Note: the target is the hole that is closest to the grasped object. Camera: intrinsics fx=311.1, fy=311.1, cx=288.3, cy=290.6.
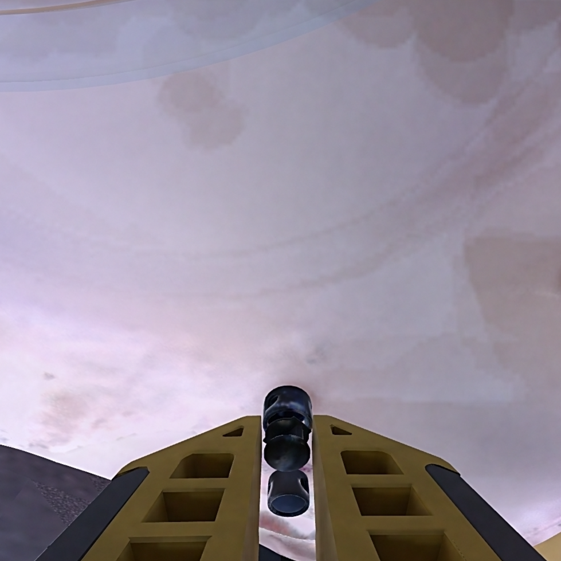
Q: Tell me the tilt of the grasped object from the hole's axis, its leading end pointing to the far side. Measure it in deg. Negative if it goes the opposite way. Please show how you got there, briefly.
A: If it were straight, the grasped object would be seen about 51° from end-on
It's seen about 48° from end-on
Its back end leans 51 - 48 = 3° to the near side, so its leading end points to the far side
So: +3
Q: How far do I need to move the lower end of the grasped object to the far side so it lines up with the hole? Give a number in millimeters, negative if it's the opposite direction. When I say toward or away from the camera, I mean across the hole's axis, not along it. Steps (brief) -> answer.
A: Leading end at x=286, y=433, hole at x=287, y=426
Gap along the axis ≈ 5.1 mm
Pushed straight in, it lands at x=286, y=419
Its miss has a component of 6.8 px to the near side
Scale that way ≈ 2.22 px/mm
Offset = 6.8 / 2.22 = 3.1 mm
So: +3.1
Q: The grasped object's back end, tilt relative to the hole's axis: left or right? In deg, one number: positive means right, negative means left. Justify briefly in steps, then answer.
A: Leading end at x=286, y=433
10 mm back along its center line: x=287, y=463
If it were straight, that would be at x=287, y=465
The difference has a component of 0.0 px right
At about 3.69 px/mm, that's 0.0 / 3.69 = 0.0 mm
Its back end leans asin(0.0 / 10) = 0° that way
So: 0
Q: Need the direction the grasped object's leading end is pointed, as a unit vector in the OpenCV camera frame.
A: [-0.01, -0.39, 0.92]
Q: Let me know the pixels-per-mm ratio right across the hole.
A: 3.1
